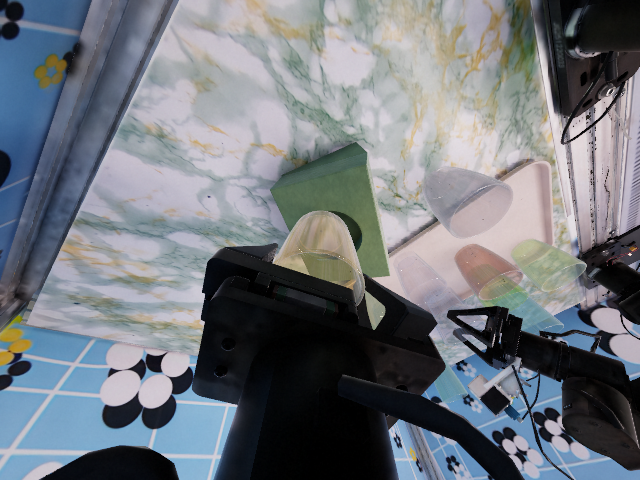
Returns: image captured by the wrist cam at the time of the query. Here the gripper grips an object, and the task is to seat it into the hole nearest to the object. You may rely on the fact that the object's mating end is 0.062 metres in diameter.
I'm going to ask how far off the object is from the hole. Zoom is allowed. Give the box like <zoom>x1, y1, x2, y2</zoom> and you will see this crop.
<zoom>260, 130, 410, 280</zoom>
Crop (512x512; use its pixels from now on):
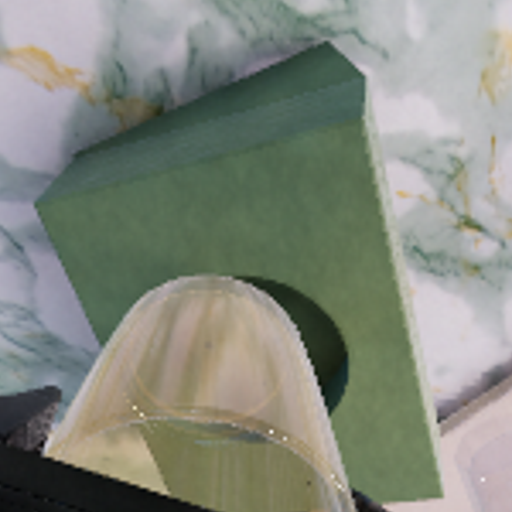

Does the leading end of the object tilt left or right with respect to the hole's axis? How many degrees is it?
7° left

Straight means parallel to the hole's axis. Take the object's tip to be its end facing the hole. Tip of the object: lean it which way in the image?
Right

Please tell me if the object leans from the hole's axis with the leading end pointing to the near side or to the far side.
Far side

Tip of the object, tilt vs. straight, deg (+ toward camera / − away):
-4°

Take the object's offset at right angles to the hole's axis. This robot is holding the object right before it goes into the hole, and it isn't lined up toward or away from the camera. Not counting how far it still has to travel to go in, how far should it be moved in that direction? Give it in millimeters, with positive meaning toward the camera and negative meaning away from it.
-9.9 mm

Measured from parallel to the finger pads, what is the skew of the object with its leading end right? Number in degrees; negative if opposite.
-1
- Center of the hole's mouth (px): (246, 365)
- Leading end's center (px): (209, 353)
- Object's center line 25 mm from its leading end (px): (204, 401)
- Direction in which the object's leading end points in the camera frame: [0.06, -0.56, 0.82]
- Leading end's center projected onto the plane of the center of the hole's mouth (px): (216, 330)
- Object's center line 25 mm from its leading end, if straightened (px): (192, 403)
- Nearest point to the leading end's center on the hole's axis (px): (240, 389)
